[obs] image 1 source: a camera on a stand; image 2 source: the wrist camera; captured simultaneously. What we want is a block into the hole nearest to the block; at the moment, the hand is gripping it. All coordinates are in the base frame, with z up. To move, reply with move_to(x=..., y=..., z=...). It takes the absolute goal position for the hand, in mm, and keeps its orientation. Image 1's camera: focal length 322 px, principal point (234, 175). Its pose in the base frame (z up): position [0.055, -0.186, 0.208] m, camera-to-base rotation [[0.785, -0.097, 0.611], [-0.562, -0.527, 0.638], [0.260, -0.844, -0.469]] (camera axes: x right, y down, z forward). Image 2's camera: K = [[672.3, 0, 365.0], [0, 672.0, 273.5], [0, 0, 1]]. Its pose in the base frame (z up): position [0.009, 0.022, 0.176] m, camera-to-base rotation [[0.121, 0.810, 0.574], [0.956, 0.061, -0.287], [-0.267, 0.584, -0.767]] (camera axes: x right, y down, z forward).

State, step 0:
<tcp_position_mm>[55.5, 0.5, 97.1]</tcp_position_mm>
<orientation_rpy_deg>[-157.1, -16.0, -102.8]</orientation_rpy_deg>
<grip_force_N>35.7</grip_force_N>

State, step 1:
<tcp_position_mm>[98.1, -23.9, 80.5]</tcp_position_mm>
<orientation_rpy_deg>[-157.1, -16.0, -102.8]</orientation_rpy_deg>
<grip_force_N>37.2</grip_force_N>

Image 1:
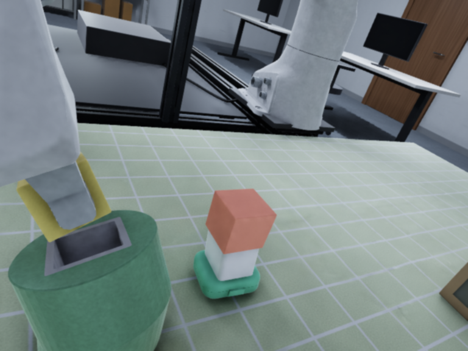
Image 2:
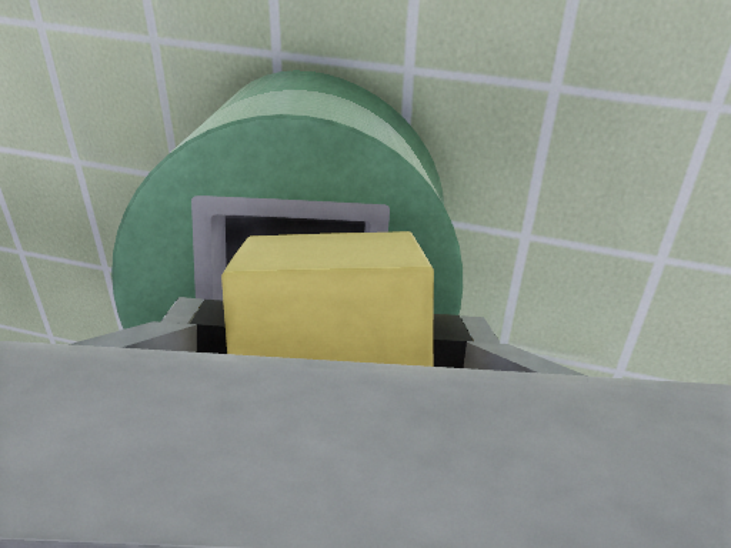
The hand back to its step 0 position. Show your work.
Now at [98.1, -23.9, 80.5]
Move by [-42.6, 24.4, 16.6]
x: 98.1 - 42.6 = 55.5
y: -23.9 + 24.4 = 0.5
z: 80.5 + 16.6 = 97.1
Answer: move_to(x=55.5, y=0.5, z=97.1)
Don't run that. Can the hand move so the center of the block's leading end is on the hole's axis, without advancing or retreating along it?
move_to(x=97.2, y=-33.2, z=83.6)
